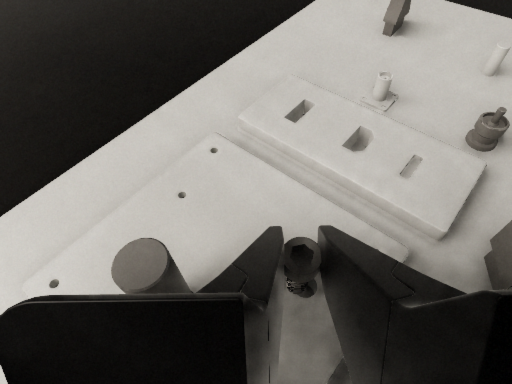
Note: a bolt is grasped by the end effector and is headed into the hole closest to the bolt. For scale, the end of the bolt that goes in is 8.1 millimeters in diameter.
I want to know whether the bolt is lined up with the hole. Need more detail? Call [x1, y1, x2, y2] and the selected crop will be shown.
[240, 210, 340, 310]
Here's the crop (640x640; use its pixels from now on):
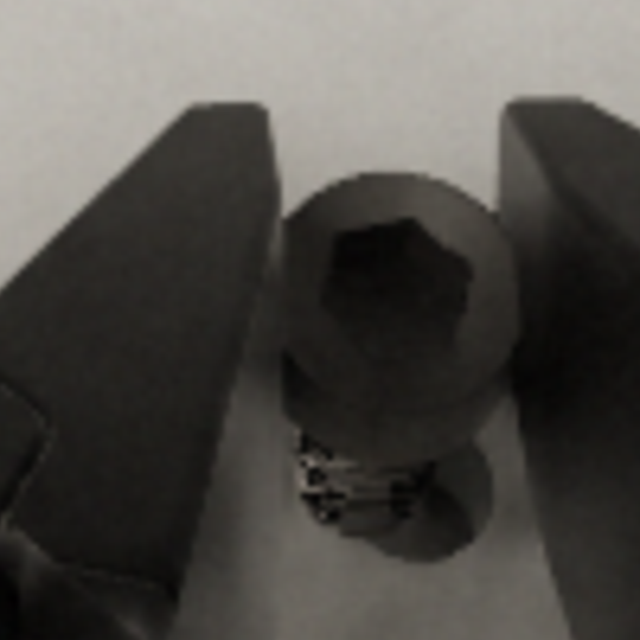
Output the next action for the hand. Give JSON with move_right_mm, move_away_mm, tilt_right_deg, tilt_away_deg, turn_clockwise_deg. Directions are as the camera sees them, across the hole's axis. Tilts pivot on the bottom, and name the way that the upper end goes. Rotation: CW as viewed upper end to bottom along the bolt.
{"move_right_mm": 3.4, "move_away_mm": 0.2, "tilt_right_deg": -1, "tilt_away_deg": 3, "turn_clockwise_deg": 0}
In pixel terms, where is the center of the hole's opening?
x=416, y=484
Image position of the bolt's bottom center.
x=360, y=470
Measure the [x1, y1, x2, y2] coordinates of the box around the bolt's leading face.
[291, 403, 429, 538]
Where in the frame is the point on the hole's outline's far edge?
x=428, y=414
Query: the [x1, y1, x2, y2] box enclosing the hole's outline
[341, 414, 492, 559]
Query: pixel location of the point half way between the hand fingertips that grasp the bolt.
x=362, y=201
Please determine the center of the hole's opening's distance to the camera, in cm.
13.4 cm
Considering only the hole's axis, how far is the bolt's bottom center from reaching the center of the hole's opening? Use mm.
1 mm
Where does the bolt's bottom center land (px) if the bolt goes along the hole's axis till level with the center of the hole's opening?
x=359, y=475
